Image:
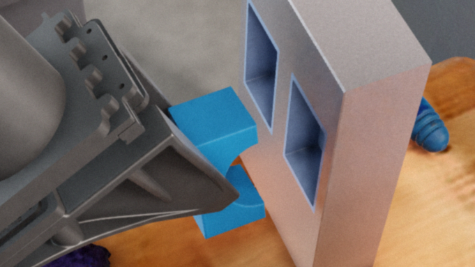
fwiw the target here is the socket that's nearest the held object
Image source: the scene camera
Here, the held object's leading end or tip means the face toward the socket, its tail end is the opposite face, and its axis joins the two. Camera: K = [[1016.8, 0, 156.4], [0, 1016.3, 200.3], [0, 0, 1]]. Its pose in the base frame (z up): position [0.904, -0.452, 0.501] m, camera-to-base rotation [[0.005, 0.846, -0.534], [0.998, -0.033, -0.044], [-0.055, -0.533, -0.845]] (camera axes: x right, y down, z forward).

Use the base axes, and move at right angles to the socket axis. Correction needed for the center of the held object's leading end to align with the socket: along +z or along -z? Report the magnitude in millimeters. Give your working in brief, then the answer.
Move down in the image ≈ 5.0 mm, along [0.80, 0.30, -0.53]
Move farther from the camera ≈ 9.6 mm, along [-0.50, -0.18, -0.85]
z: 5.0 × -0.53 + 9.6 × -0.85 = -10.8 mm
Answer: -z, 10.8 mm

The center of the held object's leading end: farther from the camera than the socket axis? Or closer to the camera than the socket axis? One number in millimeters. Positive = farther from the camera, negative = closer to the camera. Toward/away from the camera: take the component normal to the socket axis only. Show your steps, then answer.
Leading end at (248, 153), socket at (303, 145)
Gap along the axis ≈ 28.5 mm
Pushed straight in, it lands at (305, 133)
Its miss has a component of 6.2 px closer to the camera
Scale that way ≈ 0.64 px/mm
Offset = 6.2 / 0.64 = 9.7 mm
Answer: -9.7

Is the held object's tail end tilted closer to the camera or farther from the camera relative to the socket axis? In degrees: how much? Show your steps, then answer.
If it were straight, the held object would be seen about 76° from end-on
It's seen about 76° from end-on
Its tail end leans 76 - 76 = 0°
Answer: 0 degrees

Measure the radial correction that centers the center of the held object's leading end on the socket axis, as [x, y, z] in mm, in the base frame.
[-0.8, -0.3, -10.8]

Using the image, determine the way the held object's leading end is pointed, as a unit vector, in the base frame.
[-0.35, 0.94, 0.01]

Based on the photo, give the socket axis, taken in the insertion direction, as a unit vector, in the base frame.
[-0.35, 0.94, 0.00]

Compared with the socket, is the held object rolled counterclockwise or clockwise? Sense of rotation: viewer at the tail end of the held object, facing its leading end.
counterclockwise

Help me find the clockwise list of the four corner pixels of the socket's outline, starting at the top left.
(292, 79), (324, 135), (313, 207), (284, 154)

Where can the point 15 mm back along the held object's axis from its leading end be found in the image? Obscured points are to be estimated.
(218, 163)

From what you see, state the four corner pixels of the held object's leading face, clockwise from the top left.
(230, 85), (257, 125), (266, 218), (241, 177)

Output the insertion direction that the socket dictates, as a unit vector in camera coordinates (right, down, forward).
[0.93, -0.33, 0.14]

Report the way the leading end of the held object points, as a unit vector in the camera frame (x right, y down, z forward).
[0.93, -0.33, 0.14]

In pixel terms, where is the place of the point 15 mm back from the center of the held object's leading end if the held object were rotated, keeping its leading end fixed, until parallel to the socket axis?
(218, 163)

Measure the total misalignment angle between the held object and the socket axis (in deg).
1 degree
